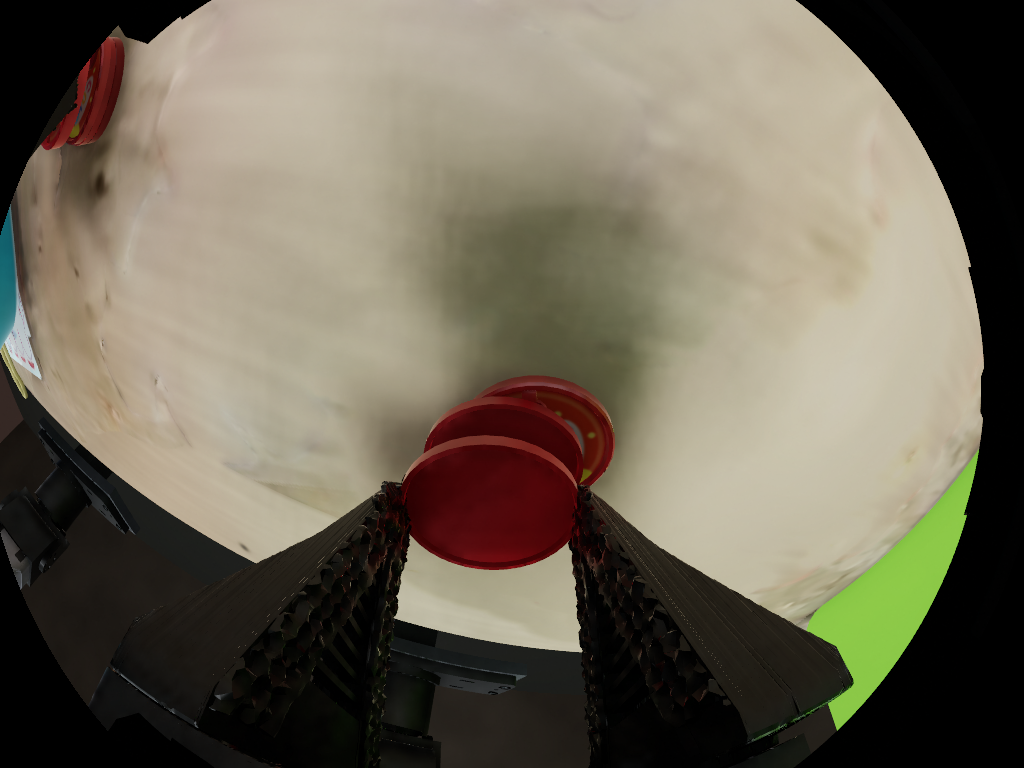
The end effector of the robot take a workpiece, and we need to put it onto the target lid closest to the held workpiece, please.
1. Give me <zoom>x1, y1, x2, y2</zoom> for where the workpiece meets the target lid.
<zoom>360, 350, 670, 660</zoom>
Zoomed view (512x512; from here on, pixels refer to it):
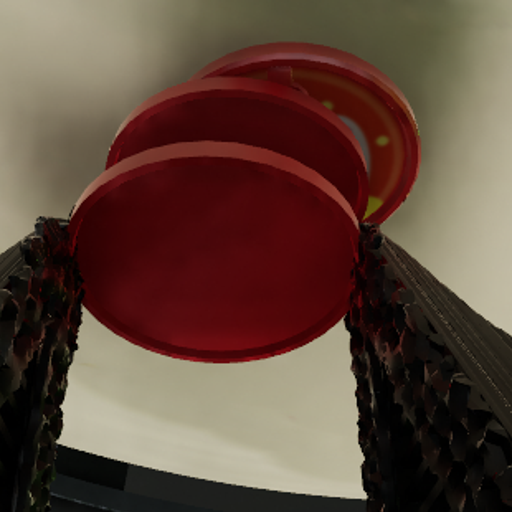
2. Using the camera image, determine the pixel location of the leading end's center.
(214, 259)
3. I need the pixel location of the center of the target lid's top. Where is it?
(235, 198)
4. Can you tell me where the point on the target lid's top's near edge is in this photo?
(250, 89)
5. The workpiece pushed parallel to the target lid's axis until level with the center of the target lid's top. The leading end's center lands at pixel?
(223, 196)
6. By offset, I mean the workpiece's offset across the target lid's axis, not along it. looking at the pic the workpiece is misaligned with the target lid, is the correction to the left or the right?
to the right
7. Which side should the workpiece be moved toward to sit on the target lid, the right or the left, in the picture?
right
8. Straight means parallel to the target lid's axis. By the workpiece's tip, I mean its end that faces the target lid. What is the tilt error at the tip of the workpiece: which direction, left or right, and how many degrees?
Left, 3°
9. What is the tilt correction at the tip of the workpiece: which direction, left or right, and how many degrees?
Right, 3°
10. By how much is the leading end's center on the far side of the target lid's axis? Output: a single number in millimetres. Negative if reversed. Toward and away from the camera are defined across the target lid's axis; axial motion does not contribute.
-0.1
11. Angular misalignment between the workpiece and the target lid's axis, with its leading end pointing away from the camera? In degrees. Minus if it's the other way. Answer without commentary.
+5
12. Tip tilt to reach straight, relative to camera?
5° toward the camera.
